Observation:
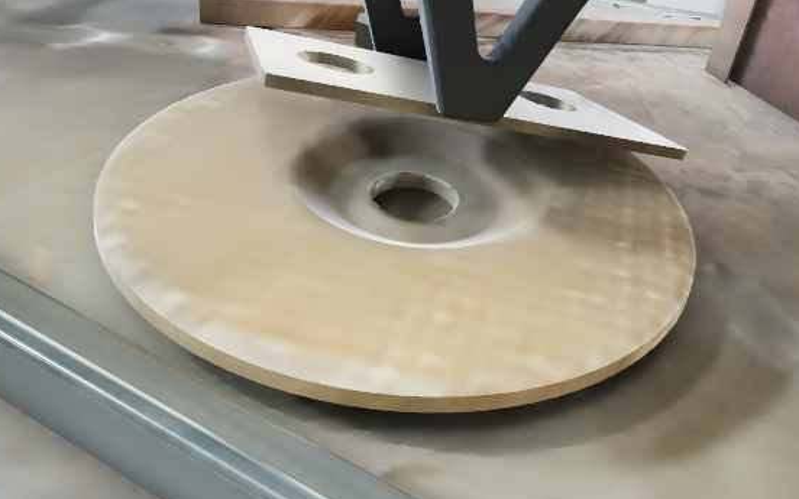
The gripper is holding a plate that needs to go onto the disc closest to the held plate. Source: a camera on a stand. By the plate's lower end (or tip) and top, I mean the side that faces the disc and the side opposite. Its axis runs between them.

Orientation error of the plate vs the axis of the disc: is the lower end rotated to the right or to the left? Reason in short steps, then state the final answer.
Lower end at (465, 98)
10 mm back along its center line: (474, 62)
If it were straight, that would be at (471, 63)
The difference has a component of 3.6 px to the right
At about 3.86 px/mm, that's 3.6 / 3.86 = 0.9 mm
Its top leans asin(0.9 / 10) = 5° that way, so its lower end points to the left
Answer: Left
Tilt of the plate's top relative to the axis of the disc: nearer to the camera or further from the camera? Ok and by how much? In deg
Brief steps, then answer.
If it were straight, the plate would be seen about 67° from end-on
It's seen about 78° from end-on
Its top leans 78 - 67 = 11° further from the camera, so its lower end points nearer to the camera
Answer: 11 degrees further
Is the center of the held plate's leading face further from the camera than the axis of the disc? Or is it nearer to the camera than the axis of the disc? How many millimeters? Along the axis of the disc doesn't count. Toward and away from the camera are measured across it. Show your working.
Lower end at (465, 98), disc at (419, 172)
Gap along the axis ≈ 15.6 mm
Pushed straight on, it lands at (456, 150)
Its miss has a component of 27.1 px further from the camera
Scale that way ≈ 1.79 px/mm
Offset = 27.1 / 1.79 = 15.1 mm
Answer: 15.1 mm further
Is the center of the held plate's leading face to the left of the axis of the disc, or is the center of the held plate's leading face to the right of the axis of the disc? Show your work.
Lower end at (465, 98), disc at (419, 172)
Gap along the axis ≈ 15.6 mm
Pushed straight on, it lands at (456, 150)
Its miss has a component of 33.7 px to the right
Scale that way ≈ 3.76 px/mm
Offset = 33.7 / 3.76 = 9.0 mm
Answer: Right
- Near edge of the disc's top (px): (377, 384)
